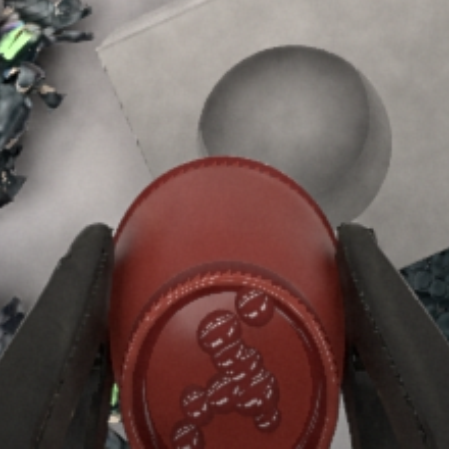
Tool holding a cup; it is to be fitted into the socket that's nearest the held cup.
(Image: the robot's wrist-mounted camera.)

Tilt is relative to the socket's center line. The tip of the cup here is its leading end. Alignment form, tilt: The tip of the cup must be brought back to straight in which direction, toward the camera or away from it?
The tip must be brought back 10° toward the camera.
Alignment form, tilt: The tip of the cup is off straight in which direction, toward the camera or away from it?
The tip is off straight by 10° away from the camera.
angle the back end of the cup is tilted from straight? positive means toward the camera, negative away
+10°
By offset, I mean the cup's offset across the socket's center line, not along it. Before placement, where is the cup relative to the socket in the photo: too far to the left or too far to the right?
It's too far to the left.
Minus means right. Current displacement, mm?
17 mm
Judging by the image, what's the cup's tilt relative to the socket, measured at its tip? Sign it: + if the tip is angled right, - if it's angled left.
-2°
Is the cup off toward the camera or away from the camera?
away from the camera
